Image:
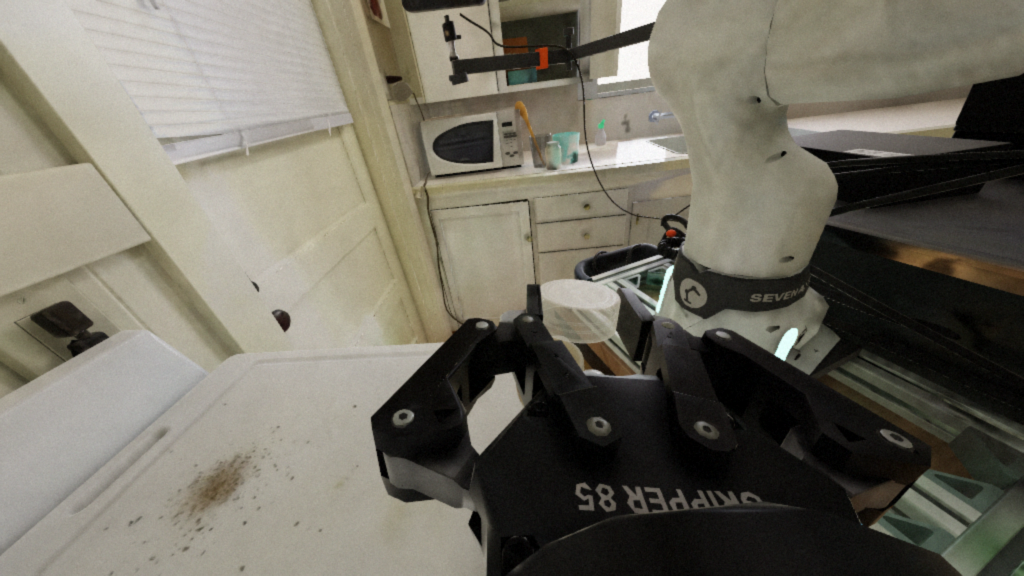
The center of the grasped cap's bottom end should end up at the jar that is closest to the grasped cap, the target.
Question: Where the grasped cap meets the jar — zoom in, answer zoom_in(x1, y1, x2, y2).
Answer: zoom_in(470, 250, 660, 440)
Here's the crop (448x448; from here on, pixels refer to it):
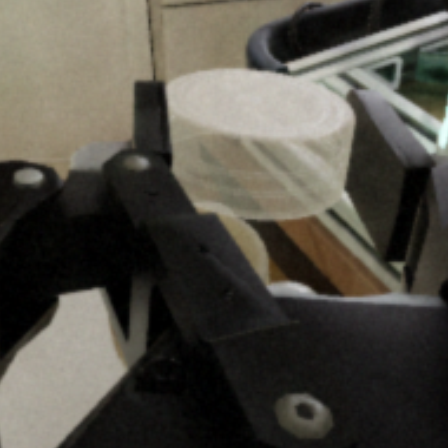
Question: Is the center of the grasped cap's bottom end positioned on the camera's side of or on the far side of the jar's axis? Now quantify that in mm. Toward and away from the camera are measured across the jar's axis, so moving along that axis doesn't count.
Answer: far side, 5.5 mm
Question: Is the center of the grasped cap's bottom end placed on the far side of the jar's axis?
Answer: yes
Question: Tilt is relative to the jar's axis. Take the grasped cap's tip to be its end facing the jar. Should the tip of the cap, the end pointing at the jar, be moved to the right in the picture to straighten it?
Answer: Yes
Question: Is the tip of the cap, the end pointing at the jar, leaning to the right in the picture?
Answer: No
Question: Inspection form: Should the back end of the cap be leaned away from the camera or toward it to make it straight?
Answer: The back end should be leaned 11° toward the camera.
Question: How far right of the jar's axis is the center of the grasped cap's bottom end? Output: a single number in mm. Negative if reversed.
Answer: 15.4
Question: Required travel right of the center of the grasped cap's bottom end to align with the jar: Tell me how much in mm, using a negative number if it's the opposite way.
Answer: -15.4
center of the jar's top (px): (187, 256)
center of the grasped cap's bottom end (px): (246, 170)
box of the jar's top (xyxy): [109, 204, 268, 319]
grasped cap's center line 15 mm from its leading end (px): (254, 112)
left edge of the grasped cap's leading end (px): (154, 163)
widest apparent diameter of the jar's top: 159 px
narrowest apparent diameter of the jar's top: 115 px
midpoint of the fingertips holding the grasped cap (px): (248, 116)
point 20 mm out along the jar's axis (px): (182, 195)
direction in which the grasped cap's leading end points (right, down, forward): [-0.03, 0.93, 0.36]
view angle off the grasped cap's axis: 63°
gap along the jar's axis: 22.3 mm
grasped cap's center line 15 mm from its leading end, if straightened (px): (245, 118)
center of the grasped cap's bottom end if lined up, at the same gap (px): (181, 188)
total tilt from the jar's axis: 14°
